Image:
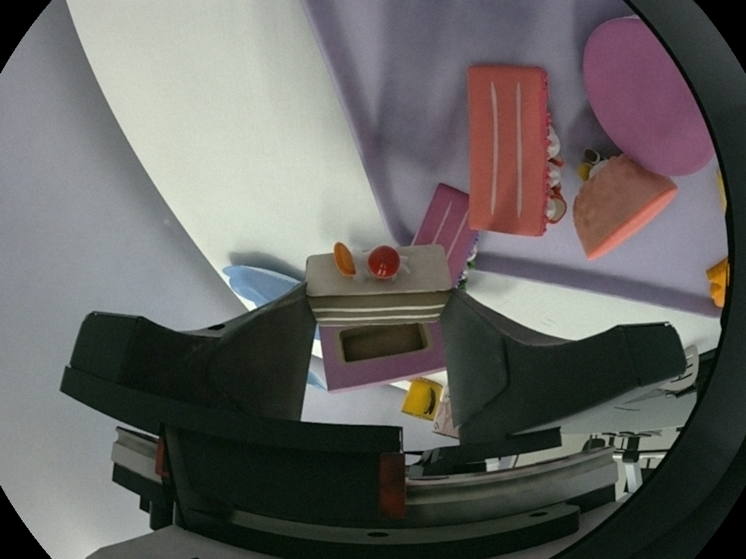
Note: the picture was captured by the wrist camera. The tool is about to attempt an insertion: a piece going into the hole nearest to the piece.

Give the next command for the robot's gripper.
Swing the piece's tail end 3 degrees closer to the camera, pivoting on its leading end. Twist it 8 degrees counterclockwise, as seen from its tail end. Move the piece 4.9 mm right and 1.6 mm farther from the camera. Then slide it straight in.
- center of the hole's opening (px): (383, 339)
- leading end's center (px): (376, 304)
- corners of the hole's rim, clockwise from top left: (338, 329), (419, 314), (429, 347), (343, 364)
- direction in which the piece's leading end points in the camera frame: [-0.01, 0.51, 0.86]
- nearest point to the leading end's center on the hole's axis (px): (385, 301)
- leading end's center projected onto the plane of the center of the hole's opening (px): (377, 341)
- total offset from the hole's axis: 5.2 mm
